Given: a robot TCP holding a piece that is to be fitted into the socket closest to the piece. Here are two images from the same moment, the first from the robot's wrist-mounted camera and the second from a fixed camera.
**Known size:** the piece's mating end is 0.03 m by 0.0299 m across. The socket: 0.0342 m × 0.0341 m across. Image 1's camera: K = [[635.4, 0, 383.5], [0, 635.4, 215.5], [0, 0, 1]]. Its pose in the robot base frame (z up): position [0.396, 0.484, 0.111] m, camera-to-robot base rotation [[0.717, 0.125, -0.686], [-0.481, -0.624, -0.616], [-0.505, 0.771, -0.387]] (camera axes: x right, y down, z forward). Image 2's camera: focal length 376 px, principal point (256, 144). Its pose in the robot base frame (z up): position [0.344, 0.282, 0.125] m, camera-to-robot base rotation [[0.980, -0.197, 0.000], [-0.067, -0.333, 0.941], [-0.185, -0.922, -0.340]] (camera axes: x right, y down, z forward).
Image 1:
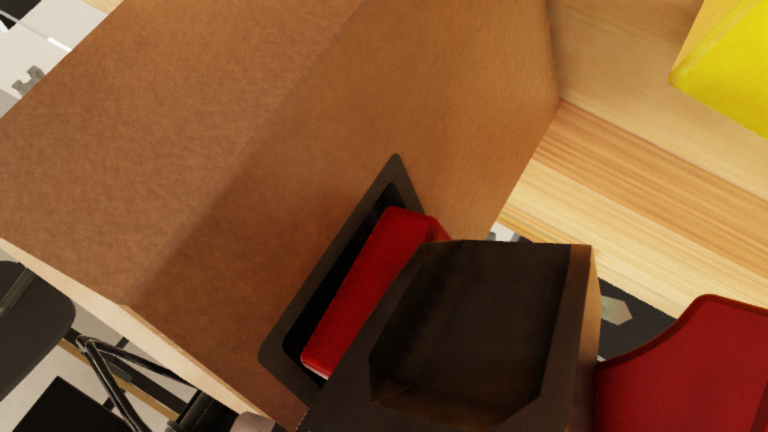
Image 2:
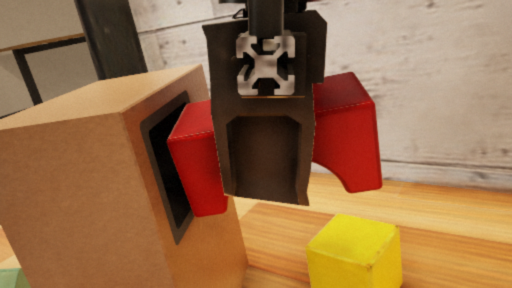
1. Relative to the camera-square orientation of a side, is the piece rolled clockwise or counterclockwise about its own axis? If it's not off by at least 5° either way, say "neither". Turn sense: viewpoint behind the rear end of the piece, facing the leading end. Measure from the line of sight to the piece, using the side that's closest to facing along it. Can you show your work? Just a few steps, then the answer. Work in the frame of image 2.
Across its leading end, its midline runs from (175, 120) to (201, 193)
Square to the camera, that would run from (181, 116) to (197, 201)
So it's rolled about 27° counterclockwise
Answer: Counterclockwise

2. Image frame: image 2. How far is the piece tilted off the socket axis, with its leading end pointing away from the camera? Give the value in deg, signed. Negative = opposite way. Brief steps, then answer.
If it were straight, the piece would be seen about 68° from end-on
It's seen about 72° from end-on
Its rear end leans 72 - 68 = 4° farther from the camera, so its leading end points closer to the camera
Answer: -4

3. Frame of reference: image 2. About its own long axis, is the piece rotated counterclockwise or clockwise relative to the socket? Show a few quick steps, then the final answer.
Across its leading end, its midline runs from (175, 120) to (201, 193)
Matched to the socket, that would run from (176, 118) to (200, 196)
So it's rolled about 7° counterclockwise
Answer: Counterclockwise

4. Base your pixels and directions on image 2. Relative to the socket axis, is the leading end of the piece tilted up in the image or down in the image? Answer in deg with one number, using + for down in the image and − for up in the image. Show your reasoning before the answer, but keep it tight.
Leading end at (189, 158)
50 mm back along its center line: (334, 131)
If it were straight, that would be at (336, 141)
The difference has a component of 10.3 px up in the image
At about 3.1 px/mm, that's 10.3 / 3.1 = 3.3 mm
Its rear end leans asin(3.3 / 50) = 4° that way, so its leading end points down in the image
Answer: 4

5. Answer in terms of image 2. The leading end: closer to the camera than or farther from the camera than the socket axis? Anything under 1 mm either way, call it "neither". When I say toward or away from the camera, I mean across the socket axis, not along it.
neither

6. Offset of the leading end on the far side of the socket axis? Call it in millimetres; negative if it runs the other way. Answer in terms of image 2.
0.1
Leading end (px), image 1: (382, 313)
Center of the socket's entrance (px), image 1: (372, 306)
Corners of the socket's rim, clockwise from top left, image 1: (391, 177), (439, 278), (355, 422), (278, 346)
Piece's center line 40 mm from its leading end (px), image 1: (597, 405)
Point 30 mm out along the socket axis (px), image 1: (524, 371)
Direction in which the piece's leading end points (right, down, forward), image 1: [-0.76, -0.23, 0.61]
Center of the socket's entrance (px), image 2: (182, 161)
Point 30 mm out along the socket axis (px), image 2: (266, 151)
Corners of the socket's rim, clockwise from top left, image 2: (147, 131), (186, 100), (207, 182), (177, 231)
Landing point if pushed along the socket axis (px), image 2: (182, 159)
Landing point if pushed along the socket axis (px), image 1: (370, 308)

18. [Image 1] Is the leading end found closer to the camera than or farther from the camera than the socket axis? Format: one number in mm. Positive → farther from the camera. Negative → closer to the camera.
-0.4
